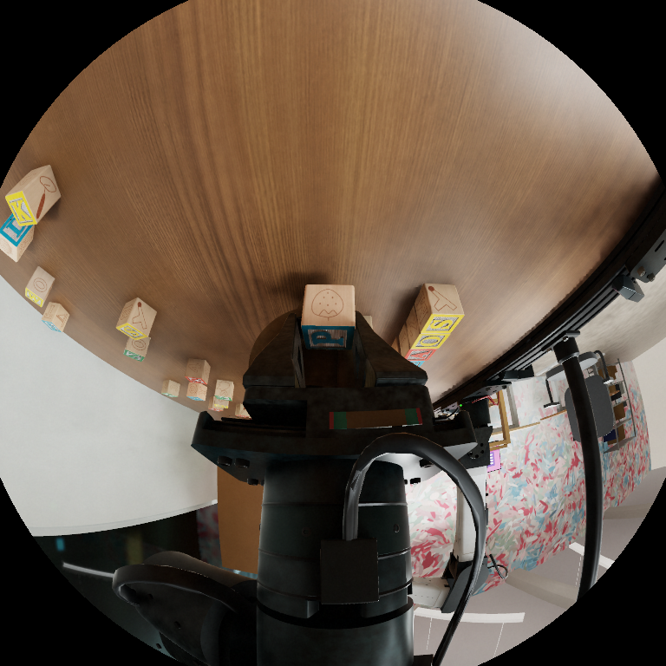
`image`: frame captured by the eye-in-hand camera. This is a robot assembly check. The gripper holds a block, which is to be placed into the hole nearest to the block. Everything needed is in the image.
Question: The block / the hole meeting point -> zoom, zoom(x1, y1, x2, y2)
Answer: zoom(250, 270, 420, 440)
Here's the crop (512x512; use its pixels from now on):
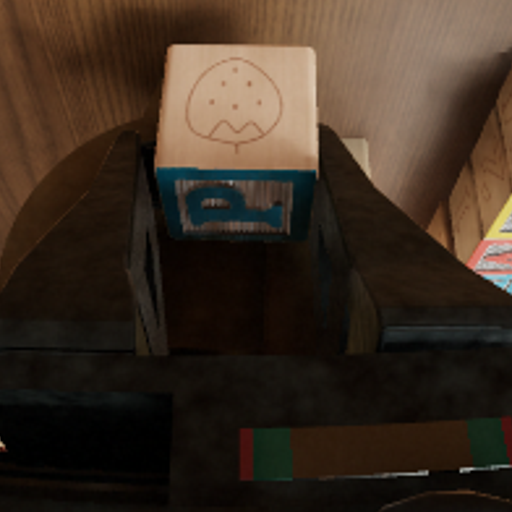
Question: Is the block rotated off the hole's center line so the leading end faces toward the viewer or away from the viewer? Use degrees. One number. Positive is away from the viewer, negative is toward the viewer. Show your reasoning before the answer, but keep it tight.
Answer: If it were straight, the block would be seen about 29° from end-on
It's seen about 31° from end-on
Its tail end leans 31 - 29 = 2° away from the viewer, so its leading end points toward the viewer
Final answer: -2
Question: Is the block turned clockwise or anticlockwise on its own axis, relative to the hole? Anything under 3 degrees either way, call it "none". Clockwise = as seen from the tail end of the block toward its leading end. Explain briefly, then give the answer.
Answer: Across its leading end, its midline runs from (174, 180) to (307, 183)
Matched to the hole, that would run from (174, 181) to (307, 182)
So it's rolled about 0°
Final answer: none
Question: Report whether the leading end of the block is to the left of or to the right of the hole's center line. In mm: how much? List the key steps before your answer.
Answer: Leading end at (240, 181), hole at (189, 275)
Gap along the axis ≈ 7.5 mm
Pushed straight in, it lands at (241, 197)
Its miss has a component of 60.5 px to the right
Scale that way ≈ 4.4 px/mm
Offset = 60.5 / 4.4 = 13.7 mm
Final answer: 13.7 mm right
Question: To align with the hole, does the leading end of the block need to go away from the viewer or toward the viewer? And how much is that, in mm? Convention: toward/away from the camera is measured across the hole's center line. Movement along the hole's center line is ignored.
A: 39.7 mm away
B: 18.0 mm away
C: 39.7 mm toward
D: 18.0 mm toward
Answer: D
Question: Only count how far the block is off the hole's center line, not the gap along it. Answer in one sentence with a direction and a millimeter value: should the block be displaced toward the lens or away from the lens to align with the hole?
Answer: It should be displaced 18.0 mm toward the lens.
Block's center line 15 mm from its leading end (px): (239, 145)
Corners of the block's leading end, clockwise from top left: (179, 125), (306, 127), (308, 243), (169, 240)
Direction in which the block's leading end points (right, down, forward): [0.01, 0.50, 0.87]
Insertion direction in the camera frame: [0.01, 0.48, 0.88]
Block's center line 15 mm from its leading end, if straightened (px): (239, 146)
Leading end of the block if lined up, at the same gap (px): (186, 261)
